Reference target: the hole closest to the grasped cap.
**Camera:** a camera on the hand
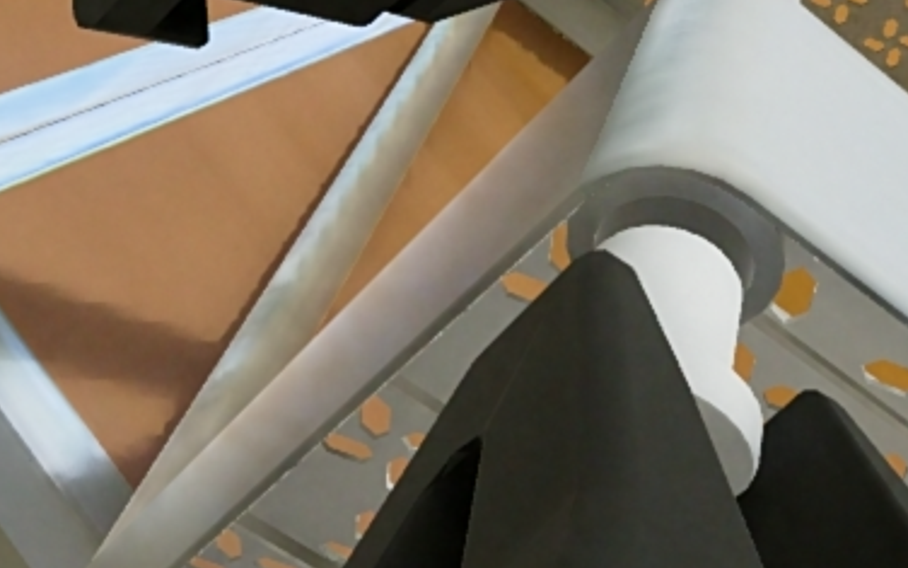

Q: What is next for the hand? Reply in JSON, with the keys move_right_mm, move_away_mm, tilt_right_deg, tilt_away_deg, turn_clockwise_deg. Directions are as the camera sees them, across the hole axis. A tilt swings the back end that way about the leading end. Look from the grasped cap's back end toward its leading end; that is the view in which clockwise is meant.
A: {"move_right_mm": 0.3, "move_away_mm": 0.6, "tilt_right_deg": -1, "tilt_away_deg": -4, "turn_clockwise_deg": 0}
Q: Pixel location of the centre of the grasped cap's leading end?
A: (665, 275)
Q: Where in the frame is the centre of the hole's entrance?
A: (673, 259)
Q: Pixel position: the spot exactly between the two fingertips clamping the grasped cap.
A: (662, 378)
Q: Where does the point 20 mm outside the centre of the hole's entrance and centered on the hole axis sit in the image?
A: (620, 467)
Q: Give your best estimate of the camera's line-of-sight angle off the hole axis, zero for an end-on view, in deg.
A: 46°
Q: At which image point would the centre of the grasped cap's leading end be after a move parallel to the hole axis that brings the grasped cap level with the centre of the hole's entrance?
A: (671, 253)
